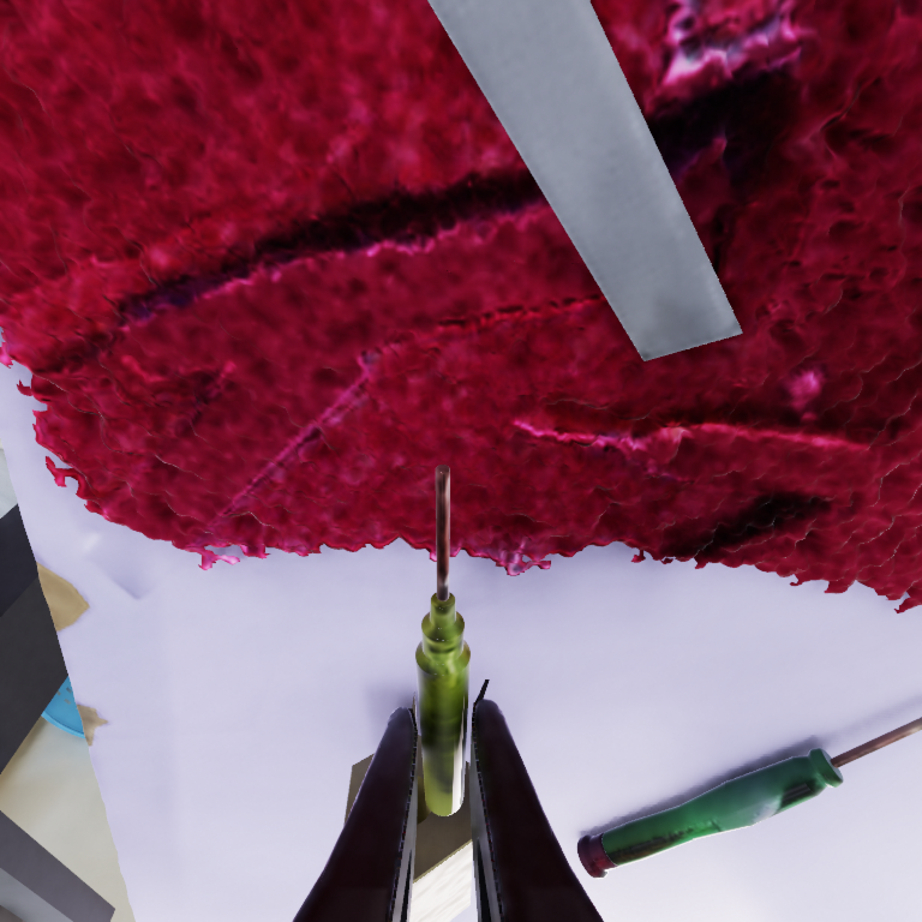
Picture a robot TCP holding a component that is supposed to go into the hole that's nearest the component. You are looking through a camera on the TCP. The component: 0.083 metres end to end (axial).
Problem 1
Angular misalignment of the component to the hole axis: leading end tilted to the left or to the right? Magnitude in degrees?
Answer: left, 0.5 degrees
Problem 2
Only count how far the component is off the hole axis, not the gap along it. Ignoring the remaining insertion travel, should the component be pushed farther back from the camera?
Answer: Yes.
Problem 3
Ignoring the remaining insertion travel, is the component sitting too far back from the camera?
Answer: No.
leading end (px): (444, 796)
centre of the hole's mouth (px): (408, 800)
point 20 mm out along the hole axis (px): (404, 756)
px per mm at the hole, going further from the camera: 4.5
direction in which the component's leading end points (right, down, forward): [-0.01, 0.84, 0.55]
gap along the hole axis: 19 mm
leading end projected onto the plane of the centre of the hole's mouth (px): (445, 836)
